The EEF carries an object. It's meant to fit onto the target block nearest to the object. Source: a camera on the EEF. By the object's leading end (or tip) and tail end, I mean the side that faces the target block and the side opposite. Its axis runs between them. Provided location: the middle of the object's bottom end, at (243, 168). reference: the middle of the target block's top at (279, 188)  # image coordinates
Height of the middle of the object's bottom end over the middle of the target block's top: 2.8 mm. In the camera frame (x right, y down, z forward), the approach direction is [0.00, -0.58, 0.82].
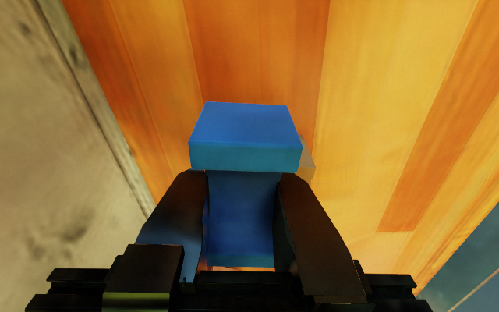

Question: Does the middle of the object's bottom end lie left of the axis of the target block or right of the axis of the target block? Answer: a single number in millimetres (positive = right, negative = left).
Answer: -15.7
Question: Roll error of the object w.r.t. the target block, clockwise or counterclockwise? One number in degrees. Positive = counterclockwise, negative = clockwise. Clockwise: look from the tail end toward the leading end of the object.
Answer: 5
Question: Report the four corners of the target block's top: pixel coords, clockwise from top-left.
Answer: (254, 160), (317, 167), (299, 211), (245, 205)
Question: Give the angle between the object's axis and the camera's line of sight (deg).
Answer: 38°
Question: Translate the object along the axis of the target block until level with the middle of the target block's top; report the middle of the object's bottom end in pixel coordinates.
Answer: (243, 164)
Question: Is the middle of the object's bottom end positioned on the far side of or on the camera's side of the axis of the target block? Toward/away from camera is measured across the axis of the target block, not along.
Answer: Camera's side
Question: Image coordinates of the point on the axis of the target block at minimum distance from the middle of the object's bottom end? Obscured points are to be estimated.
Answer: (279, 192)
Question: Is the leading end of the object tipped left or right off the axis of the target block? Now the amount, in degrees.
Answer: Left, 1°
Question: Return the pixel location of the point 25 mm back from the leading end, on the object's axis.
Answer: (242, 213)
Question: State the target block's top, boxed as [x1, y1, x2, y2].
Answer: [245, 160, 317, 211]
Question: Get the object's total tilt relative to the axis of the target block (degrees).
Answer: 1°
